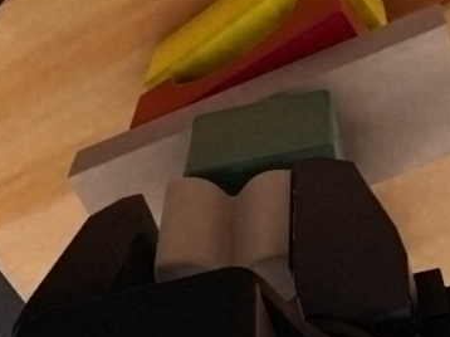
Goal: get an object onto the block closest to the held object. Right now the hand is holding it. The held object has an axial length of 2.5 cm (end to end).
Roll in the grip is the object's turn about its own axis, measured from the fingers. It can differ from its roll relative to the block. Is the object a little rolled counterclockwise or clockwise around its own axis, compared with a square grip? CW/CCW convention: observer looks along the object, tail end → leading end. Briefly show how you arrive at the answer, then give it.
Across its leading end, its midline runs from (172, 229) to (302, 221)
Square in the fingers, that would run from (175, 240) to (300, 210)
So it's rolled about 12° clockwise
Answer: Clockwise
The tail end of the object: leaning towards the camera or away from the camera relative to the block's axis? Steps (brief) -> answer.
If it were straight, the object would be seen about 31° from end-on
It's seen about 36° from end-on
Its tail end leans 36 - 31 = 5° away from the camera, so its leading end points towards the camera
Answer: Away
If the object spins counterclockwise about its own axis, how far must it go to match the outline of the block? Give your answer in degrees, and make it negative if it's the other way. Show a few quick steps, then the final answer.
Across its leading end, its midline runs from (172, 229) to (302, 221)
Matched to the block, that would run from (174, 237) to (301, 214)
So it's rolled about 8° clockwise
Answer: 8
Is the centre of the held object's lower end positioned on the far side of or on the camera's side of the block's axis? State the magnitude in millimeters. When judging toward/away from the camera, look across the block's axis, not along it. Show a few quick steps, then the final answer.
Leading end at (237, 225), block at (271, 227)
Gap along the axis ≈ 4.9 mm
Pushed straight on, it lands at (238, 212)
Its miss has a component of 12.9 px towards the camera
Scale that way ≈ 4.51 px/mm
Offset = 12.9 / 4.51 = 2.9 mm
Answer: Camera's side, 2.9 mm
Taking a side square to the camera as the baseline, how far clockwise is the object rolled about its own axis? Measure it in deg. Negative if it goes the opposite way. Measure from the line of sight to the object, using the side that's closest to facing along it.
-6
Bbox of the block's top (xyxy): [180, 147, 358, 300]
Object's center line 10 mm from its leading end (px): (236, 259)
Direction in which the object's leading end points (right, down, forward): [-0.01, -0.55, 0.84]
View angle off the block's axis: 31°
